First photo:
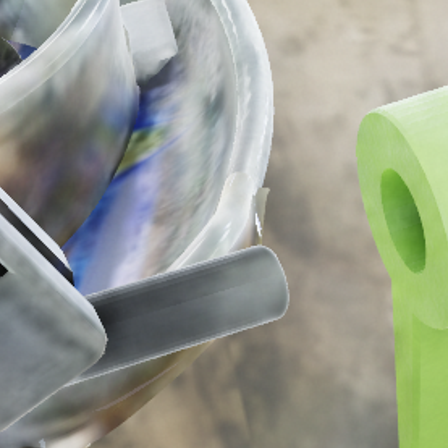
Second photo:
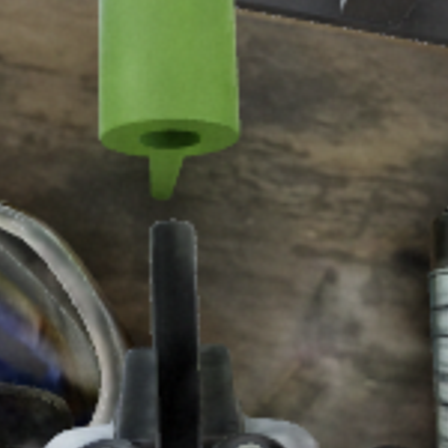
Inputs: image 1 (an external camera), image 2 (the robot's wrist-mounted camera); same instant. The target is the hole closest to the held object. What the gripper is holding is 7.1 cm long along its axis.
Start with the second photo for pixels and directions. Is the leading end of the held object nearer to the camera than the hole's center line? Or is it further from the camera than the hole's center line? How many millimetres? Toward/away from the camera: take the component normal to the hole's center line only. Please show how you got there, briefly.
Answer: The second photo: leading end at x=172, y=223, hole at x=170, y=139
The first photo: leading end at x=279, y=278, hole at x=403, y=221
Let g be the gap along the axis, d the offset away from the second photo's camera, and s the offset to the right in the second photo
s ≈ 0.0 mm
In the second photo it looks 18.6 mm out along the axis: 0.96 g + 0.28 d = 18.6
In the first photo it looks 2.0 mm across the axis (down is positive): 0.74 d + 0.68 s = 2.0
Solving: g = 18.6 mm, d = 2.7 mm
Answer: 2.7 mm further
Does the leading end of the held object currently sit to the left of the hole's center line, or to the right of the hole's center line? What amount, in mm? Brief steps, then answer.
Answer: Leading end at x=172, y=223, hole at x=170, y=139
Gap along the axis ≈ 18.6 mm
Pushed straight in, it lands at x=170, y=143
Its miss has a component of 0.0 px to the right
Scale that way ≈ 4.44 px/mm
Offset = 0.0 / 4.44 = 0.0 mm
Answer: 0.0 mm
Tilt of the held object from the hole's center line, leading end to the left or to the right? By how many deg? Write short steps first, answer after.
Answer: Leading end at x=172, y=223
30 mm back along its center line: x=176, y=363
If it were straight, that would be at x=175, y=363
The difference has a component of 0.3 px to the right
At about 4.73 px/mm, that's 0.3 / 4.73 = 0.1 mm
Its rear end leans asin(0.1 / 30) = 0° that way
Answer: 0°
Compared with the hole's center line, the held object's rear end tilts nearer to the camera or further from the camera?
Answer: Nearer
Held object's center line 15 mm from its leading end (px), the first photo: x=175, y=310
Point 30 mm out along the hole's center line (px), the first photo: x=197, y=290
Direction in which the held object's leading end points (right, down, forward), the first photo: [0.93, -0.29, 0.23]
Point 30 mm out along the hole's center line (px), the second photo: x=173, y=274
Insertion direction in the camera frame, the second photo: [-0.04, -0.97, 0.22]
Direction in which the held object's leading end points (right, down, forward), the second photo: [-0.04, -0.97, 0.26]
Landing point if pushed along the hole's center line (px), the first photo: x=403, y=236
